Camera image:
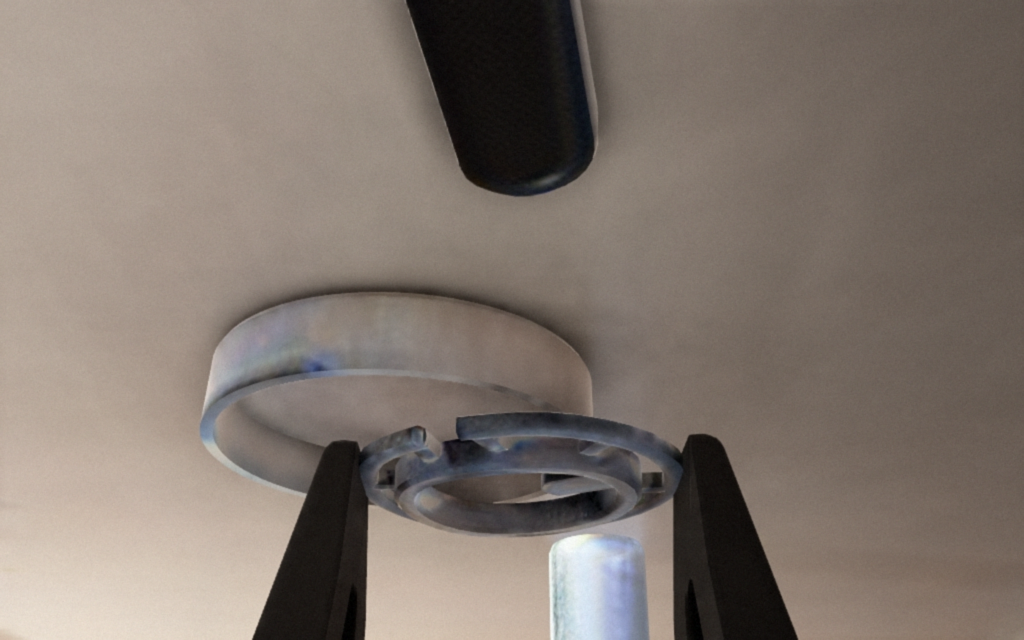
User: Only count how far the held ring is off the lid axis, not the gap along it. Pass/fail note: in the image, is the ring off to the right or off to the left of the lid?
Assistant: Off to the right
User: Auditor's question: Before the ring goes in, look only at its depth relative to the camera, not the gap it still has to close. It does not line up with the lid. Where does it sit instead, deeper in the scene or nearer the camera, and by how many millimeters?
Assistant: Nearer the camera, 4.7 mm
